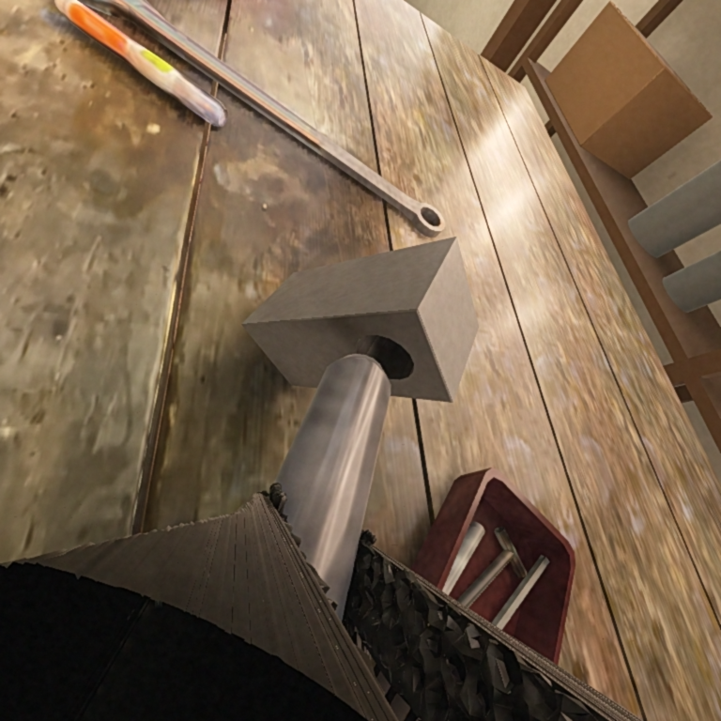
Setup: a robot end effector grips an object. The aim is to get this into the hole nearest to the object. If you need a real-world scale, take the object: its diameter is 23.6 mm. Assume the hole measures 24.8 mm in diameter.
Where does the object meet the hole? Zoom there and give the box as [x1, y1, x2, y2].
[180, 190, 550, 560]
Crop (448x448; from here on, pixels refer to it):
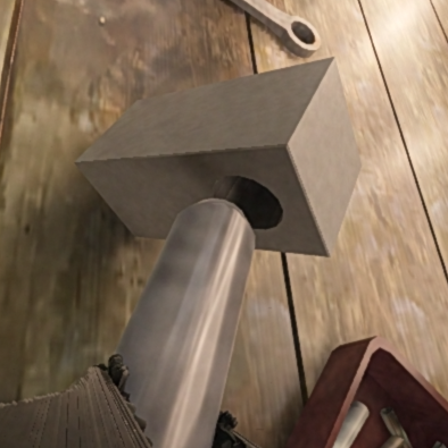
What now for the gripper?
Tilt the object's rear end 9 degrees to the left and 13 degrees away from the viewer, pivoting on its leading end. Shift the object 5 mm to the right and 5 mm away from the viewer. Then slide it straight in.
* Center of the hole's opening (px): [246, 204]
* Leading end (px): [220, 216]
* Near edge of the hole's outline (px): [259, 182]
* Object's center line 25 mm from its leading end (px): [197, 283]
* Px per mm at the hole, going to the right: 3.0
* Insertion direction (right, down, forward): [0.44, -0.71, 0.56]
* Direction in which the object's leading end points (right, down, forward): [0.23, -0.66, 0.72]
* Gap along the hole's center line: 13 mm
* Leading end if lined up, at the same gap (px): [230, 232]
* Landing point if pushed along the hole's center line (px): [237, 187]
